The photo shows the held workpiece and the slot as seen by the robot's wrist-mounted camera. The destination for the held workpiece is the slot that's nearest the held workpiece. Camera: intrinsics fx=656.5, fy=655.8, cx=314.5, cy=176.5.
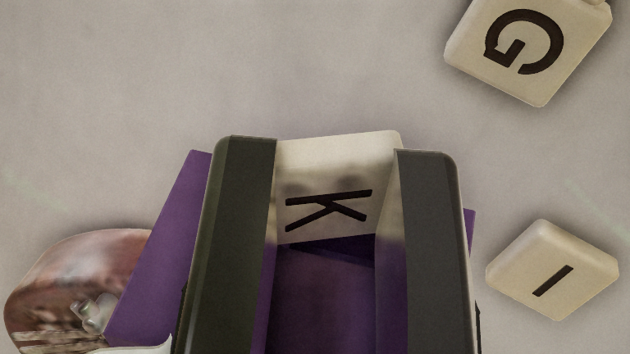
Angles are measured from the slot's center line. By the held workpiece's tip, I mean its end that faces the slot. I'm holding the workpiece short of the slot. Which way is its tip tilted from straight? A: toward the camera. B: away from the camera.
B
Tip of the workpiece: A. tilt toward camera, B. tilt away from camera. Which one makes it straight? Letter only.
A
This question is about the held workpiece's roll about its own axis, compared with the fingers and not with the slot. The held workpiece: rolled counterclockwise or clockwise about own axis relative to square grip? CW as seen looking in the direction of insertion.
Counterclockwise
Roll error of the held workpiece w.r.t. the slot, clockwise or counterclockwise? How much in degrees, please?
23° counterclockwise
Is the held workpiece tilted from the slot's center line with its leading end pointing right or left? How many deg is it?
1° left
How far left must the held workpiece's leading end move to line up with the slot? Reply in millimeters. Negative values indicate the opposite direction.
-5.4
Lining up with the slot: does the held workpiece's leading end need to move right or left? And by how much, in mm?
5.4 mm right
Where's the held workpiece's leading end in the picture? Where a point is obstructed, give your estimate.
x=320, y=227
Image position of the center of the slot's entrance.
x=356, y=240
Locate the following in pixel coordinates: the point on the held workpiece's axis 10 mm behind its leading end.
x=323, y=191
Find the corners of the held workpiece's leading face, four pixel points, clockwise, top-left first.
x=252, y=220, x=381, y=206, x=388, y=234, x=255, y=250
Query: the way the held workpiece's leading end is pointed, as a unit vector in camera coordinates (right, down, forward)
[-0.04, 0.54, 0.84]
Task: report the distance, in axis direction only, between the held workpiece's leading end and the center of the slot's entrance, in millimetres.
2.5
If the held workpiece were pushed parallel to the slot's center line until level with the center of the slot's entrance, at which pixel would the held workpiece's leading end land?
x=319, y=236
